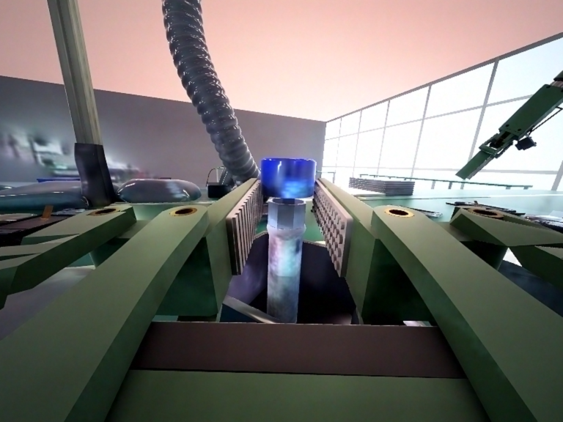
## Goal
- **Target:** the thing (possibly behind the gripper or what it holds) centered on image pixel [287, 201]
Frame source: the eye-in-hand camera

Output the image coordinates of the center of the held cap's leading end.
(287, 193)

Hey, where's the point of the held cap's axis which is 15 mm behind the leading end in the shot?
(288, 169)

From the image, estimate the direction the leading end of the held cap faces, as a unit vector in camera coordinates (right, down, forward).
[-0.03, 0.97, 0.26]

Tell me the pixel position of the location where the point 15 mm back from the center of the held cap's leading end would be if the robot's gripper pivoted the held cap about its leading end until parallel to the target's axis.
(288, 169)

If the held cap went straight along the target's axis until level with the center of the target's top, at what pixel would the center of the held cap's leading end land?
(286, 205)

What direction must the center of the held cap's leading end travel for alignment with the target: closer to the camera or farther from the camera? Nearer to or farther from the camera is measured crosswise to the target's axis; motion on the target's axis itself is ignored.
Farther

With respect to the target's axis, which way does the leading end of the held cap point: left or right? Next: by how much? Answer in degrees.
0.8 deg right

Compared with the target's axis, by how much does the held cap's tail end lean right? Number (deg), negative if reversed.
-0.8
